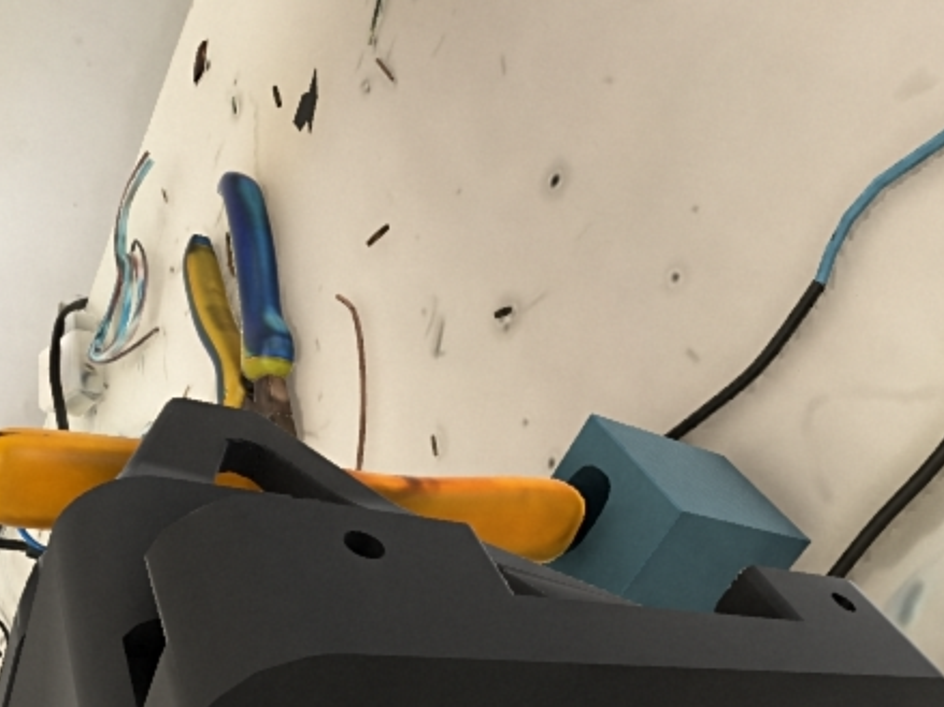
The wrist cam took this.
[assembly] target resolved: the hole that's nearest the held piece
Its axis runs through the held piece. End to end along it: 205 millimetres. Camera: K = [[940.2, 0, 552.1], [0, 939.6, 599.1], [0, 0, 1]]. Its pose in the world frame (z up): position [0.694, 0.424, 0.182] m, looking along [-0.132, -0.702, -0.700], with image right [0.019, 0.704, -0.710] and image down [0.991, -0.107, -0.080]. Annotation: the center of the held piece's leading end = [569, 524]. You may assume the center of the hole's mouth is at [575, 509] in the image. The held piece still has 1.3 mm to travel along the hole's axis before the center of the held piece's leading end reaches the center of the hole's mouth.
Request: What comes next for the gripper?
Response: Swing the held piece's tail end 5° toward the top of the picture, pivoting on its leading end. Shift the held piece 3.2 mm toward the top of the picture. Then slide it straight in.
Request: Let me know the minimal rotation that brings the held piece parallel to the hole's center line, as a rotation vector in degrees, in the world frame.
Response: [-3, -4, 0]
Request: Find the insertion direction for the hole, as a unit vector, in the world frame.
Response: [0.00, 0.00, -1.00]
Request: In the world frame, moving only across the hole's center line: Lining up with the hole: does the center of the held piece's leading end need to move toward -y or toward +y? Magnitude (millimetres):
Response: 0.7 mm +y
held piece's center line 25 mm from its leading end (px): [469, 516]
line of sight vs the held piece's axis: 47°
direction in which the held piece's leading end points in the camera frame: [0.75, 0.00, 0.67]
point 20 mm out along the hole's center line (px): [502, 494]
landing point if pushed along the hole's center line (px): [573, 525]
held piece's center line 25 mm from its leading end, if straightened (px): [474, 505]
